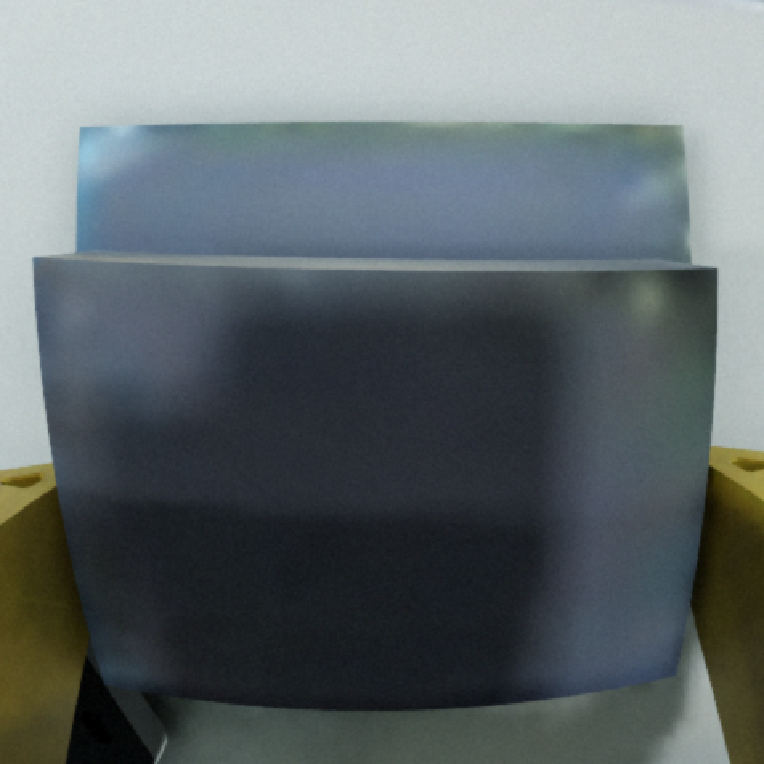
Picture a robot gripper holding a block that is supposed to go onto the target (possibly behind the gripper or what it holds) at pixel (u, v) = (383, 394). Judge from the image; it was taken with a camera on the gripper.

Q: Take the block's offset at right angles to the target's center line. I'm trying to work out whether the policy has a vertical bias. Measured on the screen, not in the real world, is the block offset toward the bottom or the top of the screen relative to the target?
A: Bottom
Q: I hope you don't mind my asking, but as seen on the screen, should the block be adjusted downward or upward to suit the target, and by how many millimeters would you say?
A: Upward, 9.2 mm
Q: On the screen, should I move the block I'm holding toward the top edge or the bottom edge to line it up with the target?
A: top
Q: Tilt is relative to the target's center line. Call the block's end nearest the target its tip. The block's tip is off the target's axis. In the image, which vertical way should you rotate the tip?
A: Down
